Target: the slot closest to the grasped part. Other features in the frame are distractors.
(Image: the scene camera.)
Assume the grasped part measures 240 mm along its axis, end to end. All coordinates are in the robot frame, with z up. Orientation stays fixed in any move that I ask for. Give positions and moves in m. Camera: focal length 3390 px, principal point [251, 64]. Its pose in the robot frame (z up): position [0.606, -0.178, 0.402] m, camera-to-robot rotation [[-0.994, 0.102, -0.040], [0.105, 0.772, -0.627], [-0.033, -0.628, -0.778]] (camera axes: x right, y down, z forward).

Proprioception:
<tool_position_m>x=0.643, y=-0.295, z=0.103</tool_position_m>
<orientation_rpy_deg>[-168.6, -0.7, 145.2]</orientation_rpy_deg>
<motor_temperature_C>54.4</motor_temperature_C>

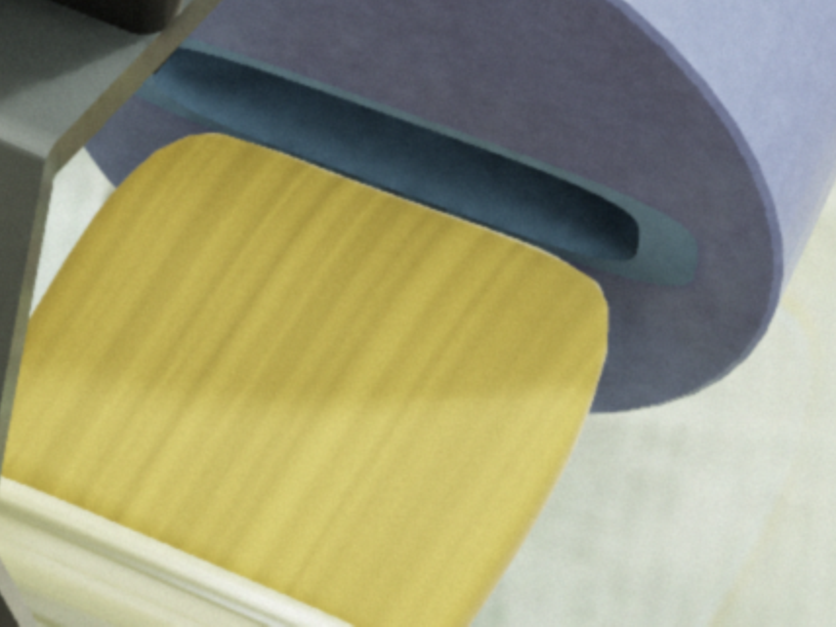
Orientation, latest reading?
[-168.6, -0.7, 145.2]
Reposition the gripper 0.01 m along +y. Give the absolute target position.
x=0.643, y=-0.285, z=0.103
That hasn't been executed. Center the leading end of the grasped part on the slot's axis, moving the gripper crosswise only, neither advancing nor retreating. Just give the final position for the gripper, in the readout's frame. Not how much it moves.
x=0.646, y=-0.297, z=0.107
